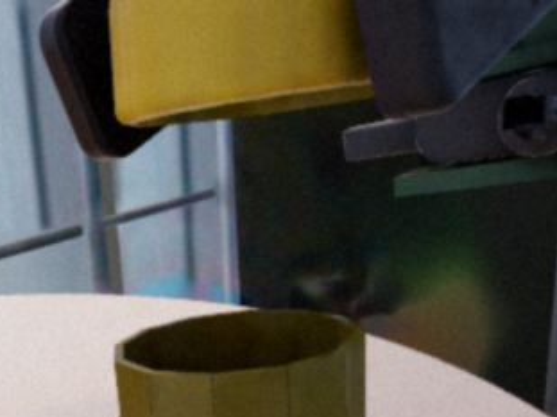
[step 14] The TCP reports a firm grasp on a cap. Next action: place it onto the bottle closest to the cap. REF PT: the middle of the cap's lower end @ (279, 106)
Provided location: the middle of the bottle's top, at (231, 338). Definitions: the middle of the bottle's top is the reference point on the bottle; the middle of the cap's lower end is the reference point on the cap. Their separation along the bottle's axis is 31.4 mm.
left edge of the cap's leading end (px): (119, 131)
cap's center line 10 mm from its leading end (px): (278, 22)
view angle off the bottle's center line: 75°
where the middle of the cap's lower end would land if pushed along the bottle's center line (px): (286, 340)
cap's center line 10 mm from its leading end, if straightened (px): (277, 22)
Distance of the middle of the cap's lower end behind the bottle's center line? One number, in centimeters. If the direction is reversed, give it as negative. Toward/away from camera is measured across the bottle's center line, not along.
-0.33
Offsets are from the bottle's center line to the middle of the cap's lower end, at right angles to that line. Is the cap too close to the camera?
Yes.
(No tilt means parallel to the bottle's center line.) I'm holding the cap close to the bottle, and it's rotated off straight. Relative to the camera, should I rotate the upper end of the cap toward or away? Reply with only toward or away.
toward
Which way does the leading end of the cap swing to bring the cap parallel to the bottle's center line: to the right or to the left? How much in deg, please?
right, 1°
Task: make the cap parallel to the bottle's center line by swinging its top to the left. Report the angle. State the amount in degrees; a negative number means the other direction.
1
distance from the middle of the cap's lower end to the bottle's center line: 0.83 cm
